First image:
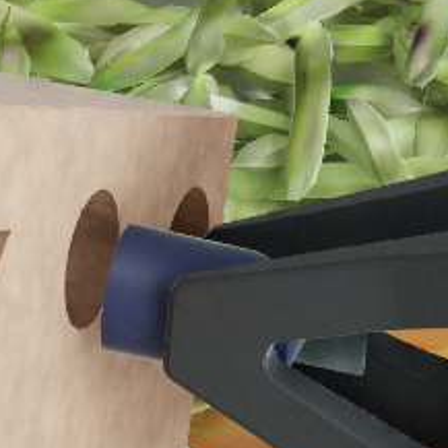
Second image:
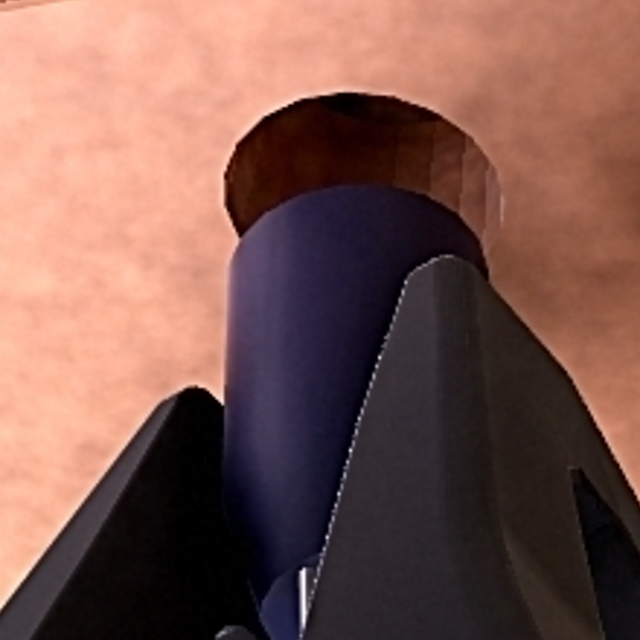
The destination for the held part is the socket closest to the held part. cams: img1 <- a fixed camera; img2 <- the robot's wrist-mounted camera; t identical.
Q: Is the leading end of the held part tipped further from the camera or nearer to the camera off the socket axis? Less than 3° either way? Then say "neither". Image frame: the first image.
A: Nearer
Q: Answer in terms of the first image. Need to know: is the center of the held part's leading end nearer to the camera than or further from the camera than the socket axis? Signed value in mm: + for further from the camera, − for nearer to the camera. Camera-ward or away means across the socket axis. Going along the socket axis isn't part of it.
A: -0.4
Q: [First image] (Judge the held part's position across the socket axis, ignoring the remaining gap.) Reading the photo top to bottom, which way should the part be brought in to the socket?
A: Toward the top
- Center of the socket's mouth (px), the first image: [92, 259]
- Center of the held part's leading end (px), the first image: [118, 286]
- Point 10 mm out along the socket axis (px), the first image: [158, 272]
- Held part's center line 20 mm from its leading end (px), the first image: [256, 316]
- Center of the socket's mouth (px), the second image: [362, 203]
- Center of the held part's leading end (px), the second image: [357, 281]
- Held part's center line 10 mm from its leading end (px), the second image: [364, 391]
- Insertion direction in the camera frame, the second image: [0.09, -0.58, 0.81]
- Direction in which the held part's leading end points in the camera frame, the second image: [-0.06, -0.59, 0.81]
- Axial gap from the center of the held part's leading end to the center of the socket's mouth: 4.8 mm
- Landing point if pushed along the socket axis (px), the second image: [364, 235]
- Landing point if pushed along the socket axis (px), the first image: [87, 280]
